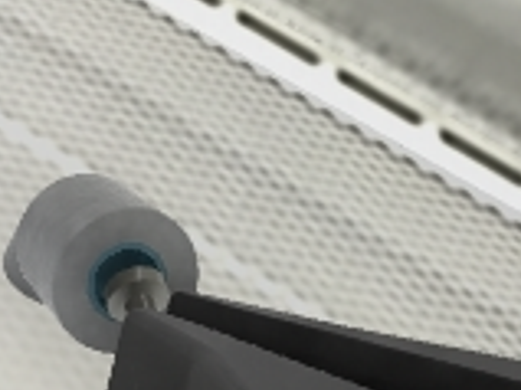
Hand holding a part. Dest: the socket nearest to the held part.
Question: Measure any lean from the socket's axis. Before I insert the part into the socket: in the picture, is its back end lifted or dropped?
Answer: Dropped
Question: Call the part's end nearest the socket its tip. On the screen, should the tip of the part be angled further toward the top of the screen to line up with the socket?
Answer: No
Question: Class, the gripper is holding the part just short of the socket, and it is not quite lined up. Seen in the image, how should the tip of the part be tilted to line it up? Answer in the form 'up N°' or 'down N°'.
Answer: down 26.4°
